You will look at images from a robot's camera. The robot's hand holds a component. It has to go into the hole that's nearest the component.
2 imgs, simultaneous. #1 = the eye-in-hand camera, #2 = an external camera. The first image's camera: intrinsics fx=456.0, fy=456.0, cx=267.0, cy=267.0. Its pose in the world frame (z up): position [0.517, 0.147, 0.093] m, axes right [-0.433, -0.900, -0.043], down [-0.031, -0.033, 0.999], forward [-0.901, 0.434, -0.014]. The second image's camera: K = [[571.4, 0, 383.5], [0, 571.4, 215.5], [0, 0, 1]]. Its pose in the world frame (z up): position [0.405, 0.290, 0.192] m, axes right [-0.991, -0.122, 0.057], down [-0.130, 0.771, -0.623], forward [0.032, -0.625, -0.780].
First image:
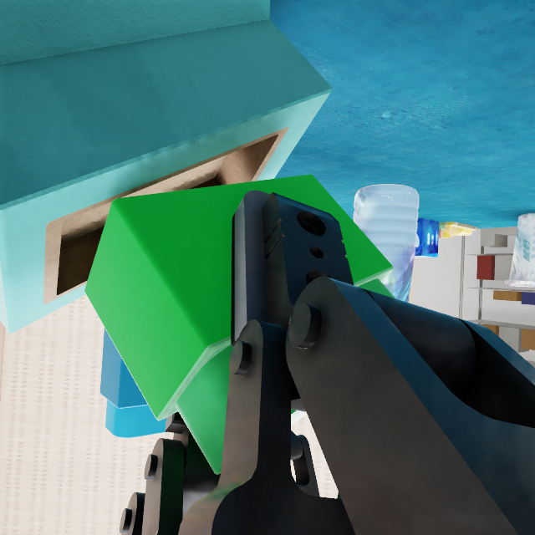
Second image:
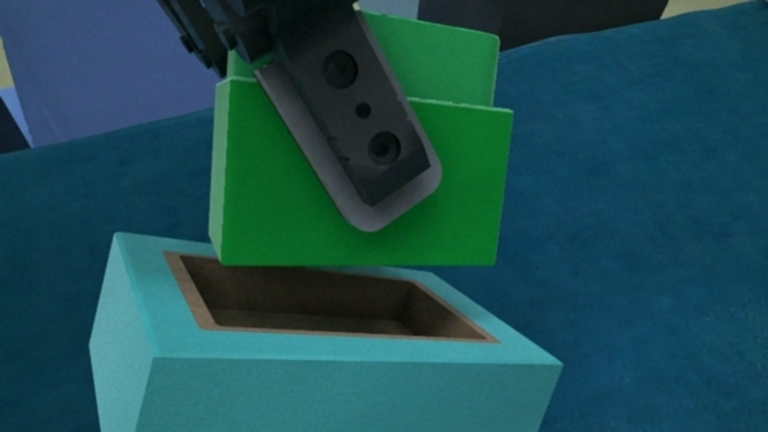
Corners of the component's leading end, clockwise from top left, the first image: (111, 197), (313, 173), (265, 243), (82, 291)
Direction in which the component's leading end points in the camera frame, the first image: [-0.57, -0.75, 0.33]
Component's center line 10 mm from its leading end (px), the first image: (229, 255)
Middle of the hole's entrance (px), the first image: (173, 210)
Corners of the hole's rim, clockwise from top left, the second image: (178, 254), (411, 281), (488, 339), (216, 326)
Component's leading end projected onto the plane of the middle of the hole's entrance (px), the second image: (337, 290)
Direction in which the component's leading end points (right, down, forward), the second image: [-0.09, 0.99, 0.14]
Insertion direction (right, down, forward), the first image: [-0.63, -0.76, 0.14]

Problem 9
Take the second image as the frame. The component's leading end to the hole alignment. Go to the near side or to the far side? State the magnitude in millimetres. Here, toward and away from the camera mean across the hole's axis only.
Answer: 5.3 mm to the near side

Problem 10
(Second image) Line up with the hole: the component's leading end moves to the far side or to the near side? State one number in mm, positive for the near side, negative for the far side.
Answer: +5.3
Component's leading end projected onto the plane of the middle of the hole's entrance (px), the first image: (184, 197)

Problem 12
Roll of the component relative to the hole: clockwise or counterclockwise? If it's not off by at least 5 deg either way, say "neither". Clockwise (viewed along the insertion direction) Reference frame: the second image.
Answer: Clockwise

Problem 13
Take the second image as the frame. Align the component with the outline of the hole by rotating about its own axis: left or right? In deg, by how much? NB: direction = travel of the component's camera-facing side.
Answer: 10 deg right
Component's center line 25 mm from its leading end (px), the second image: (358, 143)
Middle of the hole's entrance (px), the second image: (337, 298)

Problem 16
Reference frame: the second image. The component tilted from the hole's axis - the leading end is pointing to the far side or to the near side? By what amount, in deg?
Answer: 2 deg to the near side

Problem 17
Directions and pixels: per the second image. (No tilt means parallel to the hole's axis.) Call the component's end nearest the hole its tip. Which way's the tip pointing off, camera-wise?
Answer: Toward the camera.

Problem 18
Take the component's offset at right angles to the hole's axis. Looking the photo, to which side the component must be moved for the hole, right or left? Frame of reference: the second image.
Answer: Right

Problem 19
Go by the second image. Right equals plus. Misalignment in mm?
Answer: -0.8 mm

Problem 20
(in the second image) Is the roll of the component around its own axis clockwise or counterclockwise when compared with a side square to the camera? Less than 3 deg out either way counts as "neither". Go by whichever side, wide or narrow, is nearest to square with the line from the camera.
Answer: Counterclockwise
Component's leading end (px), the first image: (208, 226)
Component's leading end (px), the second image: (349, 249)
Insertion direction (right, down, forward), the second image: [-0.29, 0.94, 0.17]
